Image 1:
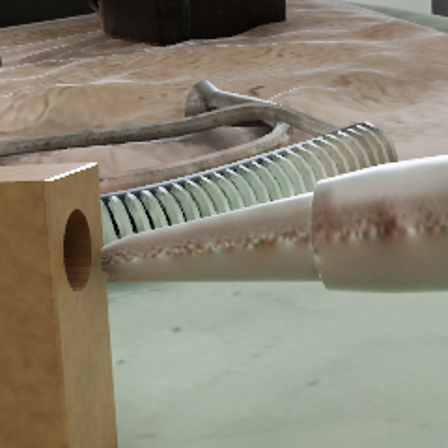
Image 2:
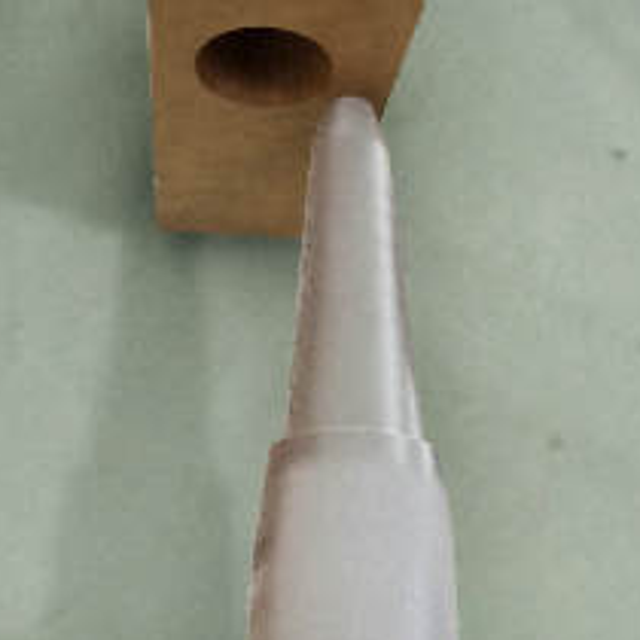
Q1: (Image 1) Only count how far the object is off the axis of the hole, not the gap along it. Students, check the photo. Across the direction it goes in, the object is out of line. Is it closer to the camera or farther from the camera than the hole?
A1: Farther

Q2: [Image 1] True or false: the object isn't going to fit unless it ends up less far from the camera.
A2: True

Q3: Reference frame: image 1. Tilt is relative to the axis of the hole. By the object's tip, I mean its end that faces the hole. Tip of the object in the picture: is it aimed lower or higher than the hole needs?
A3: lower

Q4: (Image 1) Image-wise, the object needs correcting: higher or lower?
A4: Higher

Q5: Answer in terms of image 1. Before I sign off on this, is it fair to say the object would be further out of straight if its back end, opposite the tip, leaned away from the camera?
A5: No

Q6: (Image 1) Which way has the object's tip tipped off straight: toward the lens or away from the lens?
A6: Away from the lens, by 4°.

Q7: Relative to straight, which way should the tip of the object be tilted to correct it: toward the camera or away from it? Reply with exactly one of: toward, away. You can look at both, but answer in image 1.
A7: toward
